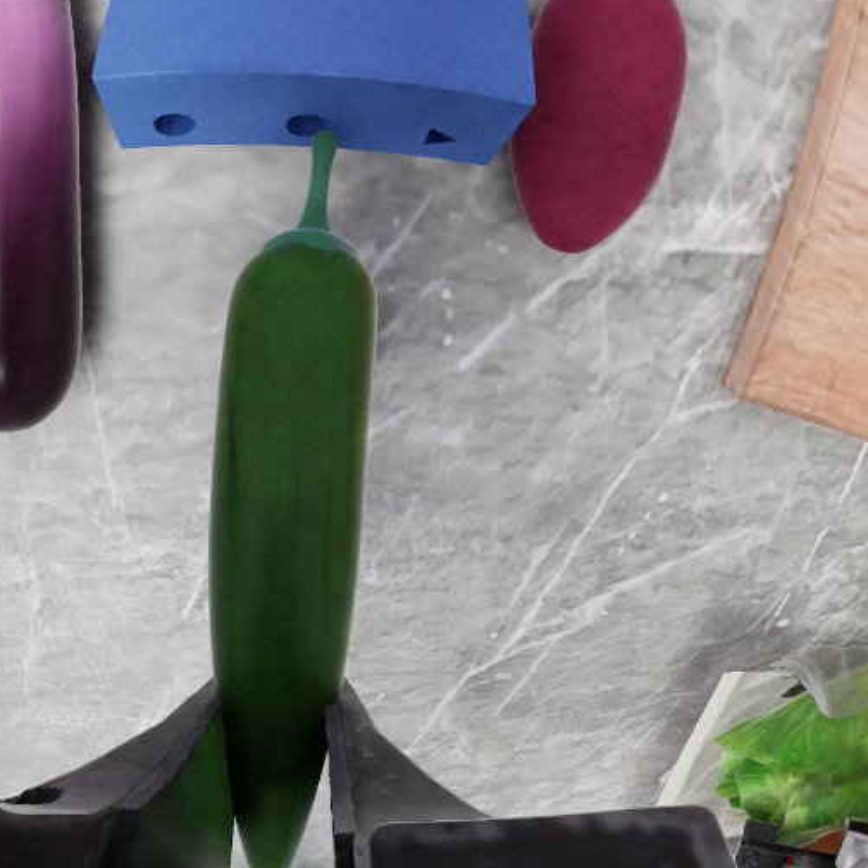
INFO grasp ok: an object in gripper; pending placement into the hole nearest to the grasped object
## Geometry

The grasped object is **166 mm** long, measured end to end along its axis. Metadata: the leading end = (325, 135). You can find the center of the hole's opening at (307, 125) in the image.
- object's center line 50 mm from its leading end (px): (301, 370)
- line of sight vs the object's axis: 59°
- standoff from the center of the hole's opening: 2.0 mm
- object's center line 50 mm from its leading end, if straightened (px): (316, 370)
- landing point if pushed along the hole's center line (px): (326, 127)
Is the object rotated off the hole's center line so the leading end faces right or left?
right
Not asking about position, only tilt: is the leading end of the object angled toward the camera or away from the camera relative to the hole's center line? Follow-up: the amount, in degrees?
0°
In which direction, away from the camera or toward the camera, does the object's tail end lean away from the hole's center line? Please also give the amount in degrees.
0°
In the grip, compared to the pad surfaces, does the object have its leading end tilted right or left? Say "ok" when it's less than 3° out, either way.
right
